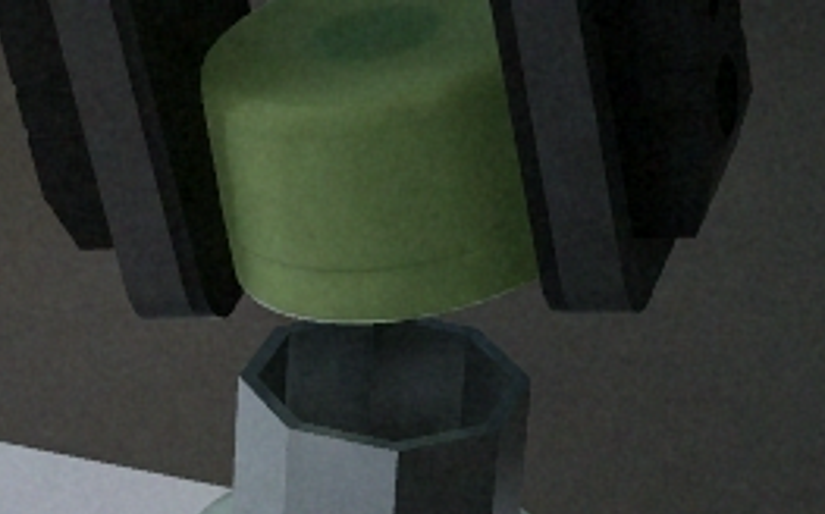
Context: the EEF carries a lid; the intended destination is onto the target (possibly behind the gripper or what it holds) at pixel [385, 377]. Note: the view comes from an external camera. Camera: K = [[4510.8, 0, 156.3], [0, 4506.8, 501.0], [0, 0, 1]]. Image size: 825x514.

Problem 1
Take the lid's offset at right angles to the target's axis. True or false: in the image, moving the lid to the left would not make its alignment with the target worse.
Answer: True
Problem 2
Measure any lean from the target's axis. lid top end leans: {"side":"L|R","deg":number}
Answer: {"side":"L","deg":13}
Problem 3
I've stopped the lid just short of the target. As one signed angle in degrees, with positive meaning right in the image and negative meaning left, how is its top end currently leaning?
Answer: -13°
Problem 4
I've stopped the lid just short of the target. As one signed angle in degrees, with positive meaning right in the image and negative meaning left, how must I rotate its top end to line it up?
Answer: 13°
